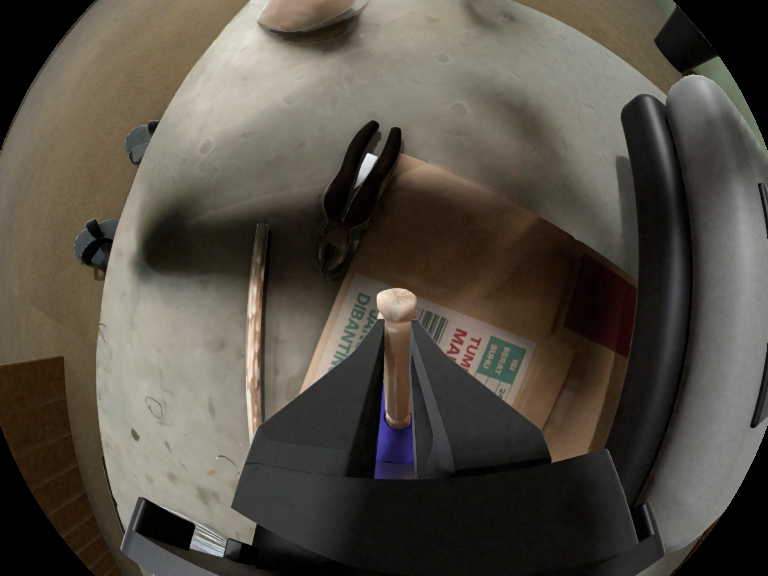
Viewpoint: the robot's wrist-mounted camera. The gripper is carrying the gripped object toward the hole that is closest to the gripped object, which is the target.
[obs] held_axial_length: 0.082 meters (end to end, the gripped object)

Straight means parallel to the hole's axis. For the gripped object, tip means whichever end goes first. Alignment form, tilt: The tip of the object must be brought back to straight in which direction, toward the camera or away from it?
The tip must be brought back 4° away from the camera.
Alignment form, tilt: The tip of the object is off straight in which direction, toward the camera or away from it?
The tip is off straight by 4° toward the camera.
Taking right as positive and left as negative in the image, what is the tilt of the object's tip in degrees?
7°
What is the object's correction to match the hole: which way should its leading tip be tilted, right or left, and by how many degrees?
Left, 7 degrees
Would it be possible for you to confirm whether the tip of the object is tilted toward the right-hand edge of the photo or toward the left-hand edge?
It is tilted toward the right-hand edge.
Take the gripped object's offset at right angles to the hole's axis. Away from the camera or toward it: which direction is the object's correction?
Away from the camera.
